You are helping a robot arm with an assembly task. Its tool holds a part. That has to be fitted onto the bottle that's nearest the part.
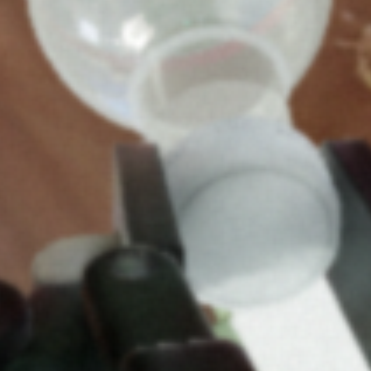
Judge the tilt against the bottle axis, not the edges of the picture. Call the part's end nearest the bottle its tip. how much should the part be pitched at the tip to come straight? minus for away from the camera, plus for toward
+14.0°
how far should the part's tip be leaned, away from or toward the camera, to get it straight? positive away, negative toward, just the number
-14.0°
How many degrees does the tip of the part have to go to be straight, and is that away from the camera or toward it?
14.0°, toward the camera
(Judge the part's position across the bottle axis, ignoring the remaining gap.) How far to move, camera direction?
2.0 mm away from the camera.
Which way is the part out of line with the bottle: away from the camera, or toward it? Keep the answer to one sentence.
It is out of line toward the camera.
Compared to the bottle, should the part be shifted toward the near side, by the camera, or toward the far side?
Toward the far side, 2.0 mm.
